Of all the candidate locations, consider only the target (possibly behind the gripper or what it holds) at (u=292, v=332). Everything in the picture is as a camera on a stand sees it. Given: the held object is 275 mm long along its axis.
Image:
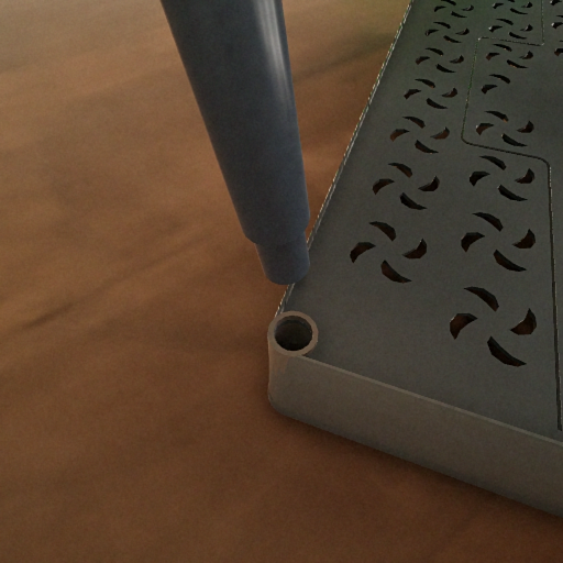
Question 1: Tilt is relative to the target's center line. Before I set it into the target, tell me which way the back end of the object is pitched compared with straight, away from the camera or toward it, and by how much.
Toward the camera by 2°

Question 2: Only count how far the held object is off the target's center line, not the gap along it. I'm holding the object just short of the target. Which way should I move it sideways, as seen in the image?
Right.

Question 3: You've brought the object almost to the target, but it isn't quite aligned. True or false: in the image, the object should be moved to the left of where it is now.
False

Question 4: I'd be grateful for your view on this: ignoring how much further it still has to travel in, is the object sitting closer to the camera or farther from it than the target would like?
farther

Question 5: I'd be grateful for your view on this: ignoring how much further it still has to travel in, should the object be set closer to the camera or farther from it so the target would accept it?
closer

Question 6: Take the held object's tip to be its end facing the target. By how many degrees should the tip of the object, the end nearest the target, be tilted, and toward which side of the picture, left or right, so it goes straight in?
9° to the left

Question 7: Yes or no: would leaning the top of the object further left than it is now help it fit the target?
no

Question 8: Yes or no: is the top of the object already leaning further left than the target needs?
yes
